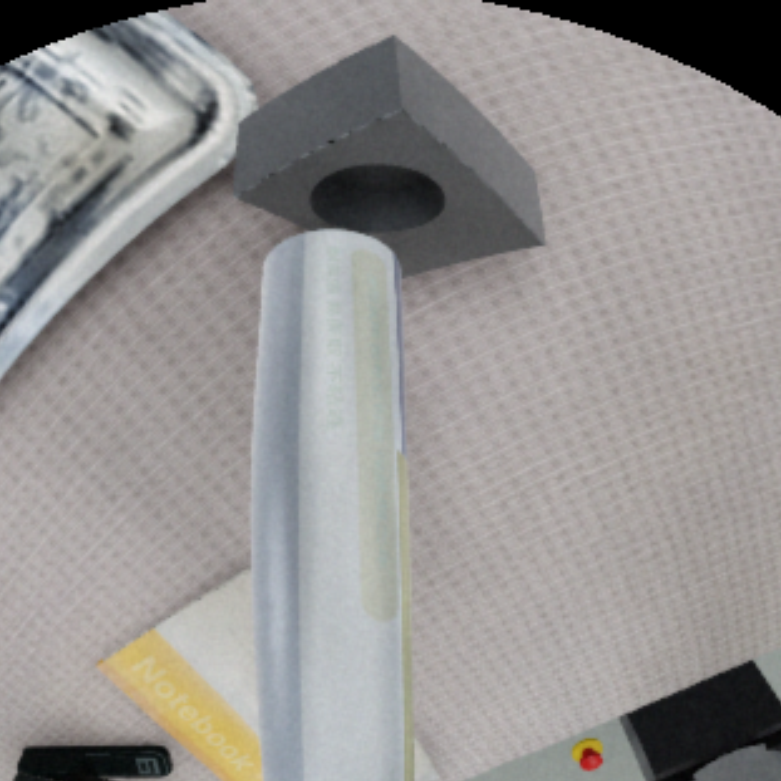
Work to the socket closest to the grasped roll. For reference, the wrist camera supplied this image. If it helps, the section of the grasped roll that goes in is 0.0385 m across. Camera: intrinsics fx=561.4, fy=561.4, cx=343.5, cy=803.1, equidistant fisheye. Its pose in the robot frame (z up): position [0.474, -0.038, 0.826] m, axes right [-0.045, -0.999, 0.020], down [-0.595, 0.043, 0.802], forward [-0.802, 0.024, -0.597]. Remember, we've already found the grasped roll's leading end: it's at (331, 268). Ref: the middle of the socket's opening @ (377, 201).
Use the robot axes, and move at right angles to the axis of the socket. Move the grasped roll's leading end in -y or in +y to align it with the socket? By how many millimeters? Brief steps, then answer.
Move right ≈ 14.0 mm, along [-0.02, -1.00, 0.04]
Move away from the camera ≈ 0.3 mm, along [-0.50, -0.02, -0.87]
y: 14.0 × -1.0 + 0.3 × -0.02 = -14.0 mm
Final answer: 14.0 mm -y

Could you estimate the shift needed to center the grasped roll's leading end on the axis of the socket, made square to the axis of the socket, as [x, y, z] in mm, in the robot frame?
[-0.4, -13.9, 0.3]

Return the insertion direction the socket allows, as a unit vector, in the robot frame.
[0.87, -0.03, -0.50]

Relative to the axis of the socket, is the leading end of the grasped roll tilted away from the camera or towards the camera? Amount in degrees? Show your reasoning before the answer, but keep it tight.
If it were straight, the grasped roll would be seen about 59° from end-on
It's seen about 47° from end-on
Its rear end leans 59 - 47 = 12° towards the camera, so its leading end points away from the camera
Final answer: 12° away
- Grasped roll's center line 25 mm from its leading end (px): (332, 328)
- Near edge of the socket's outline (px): (379, 163)
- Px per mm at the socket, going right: 3.4
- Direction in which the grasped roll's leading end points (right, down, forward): [-0.02, -0.98, -0.19]
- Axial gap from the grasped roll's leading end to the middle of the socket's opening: 28.0 mm
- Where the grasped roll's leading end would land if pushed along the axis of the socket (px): (330, 201)
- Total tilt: 12°
